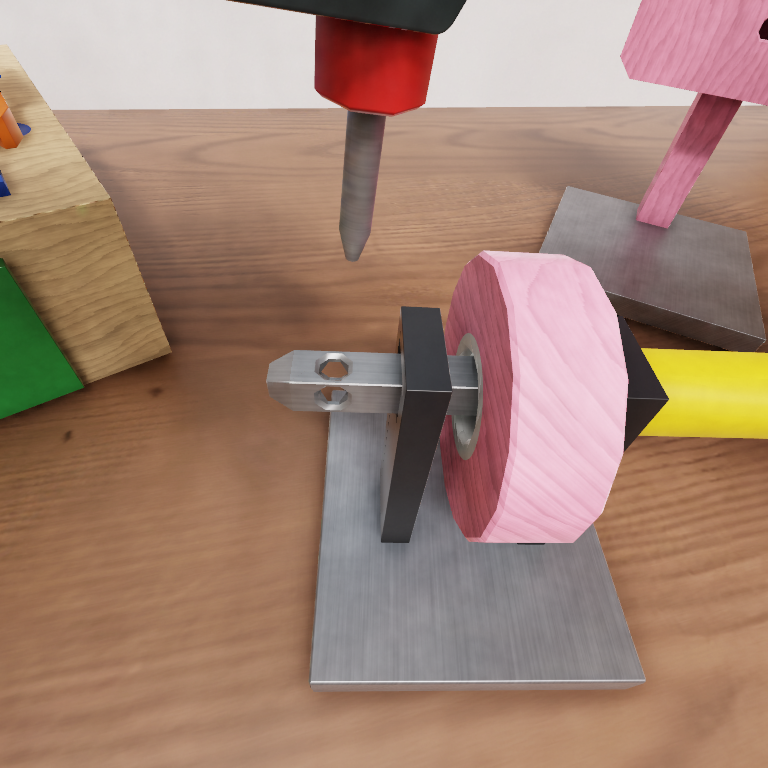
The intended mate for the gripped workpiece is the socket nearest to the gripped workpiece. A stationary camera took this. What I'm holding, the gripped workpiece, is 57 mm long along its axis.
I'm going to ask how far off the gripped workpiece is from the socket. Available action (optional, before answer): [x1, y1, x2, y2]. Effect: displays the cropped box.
[210, 30, 640, 460]
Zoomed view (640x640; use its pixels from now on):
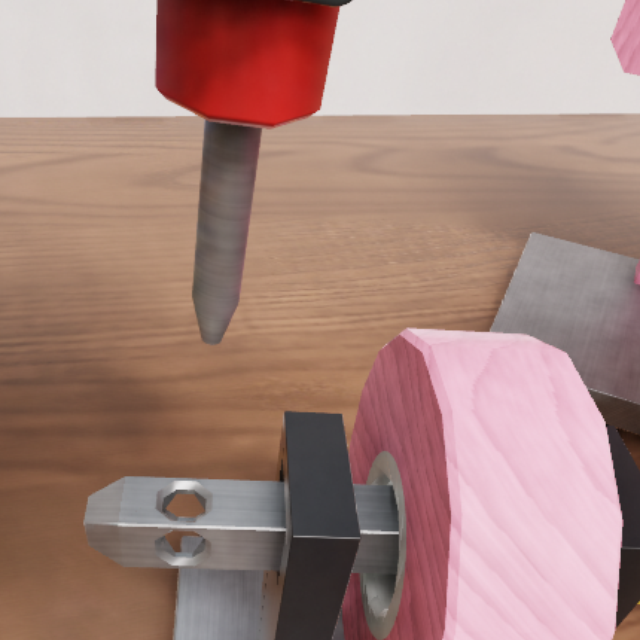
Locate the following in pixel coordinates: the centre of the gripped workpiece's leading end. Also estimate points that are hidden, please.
(211, 340)
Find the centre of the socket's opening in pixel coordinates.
(184, 501)
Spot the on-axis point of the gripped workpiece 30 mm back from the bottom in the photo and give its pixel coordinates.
(240, 60)
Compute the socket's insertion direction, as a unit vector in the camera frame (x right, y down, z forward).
[-0.07, 0.66, 0.75]
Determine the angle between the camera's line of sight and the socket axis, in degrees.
43 degrees
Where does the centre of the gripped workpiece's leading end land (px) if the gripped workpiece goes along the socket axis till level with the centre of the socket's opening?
(207, 511)
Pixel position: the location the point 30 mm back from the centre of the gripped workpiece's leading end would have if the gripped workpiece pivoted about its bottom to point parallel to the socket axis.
(217, 55)
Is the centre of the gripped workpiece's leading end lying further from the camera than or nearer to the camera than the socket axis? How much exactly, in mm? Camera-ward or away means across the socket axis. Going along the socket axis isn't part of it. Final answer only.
nearer, 2.3 mm
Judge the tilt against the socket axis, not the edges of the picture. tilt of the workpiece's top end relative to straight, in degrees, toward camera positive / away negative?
+2°
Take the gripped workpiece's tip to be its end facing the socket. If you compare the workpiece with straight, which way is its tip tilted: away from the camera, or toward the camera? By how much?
Away from the camera, 2 degrees
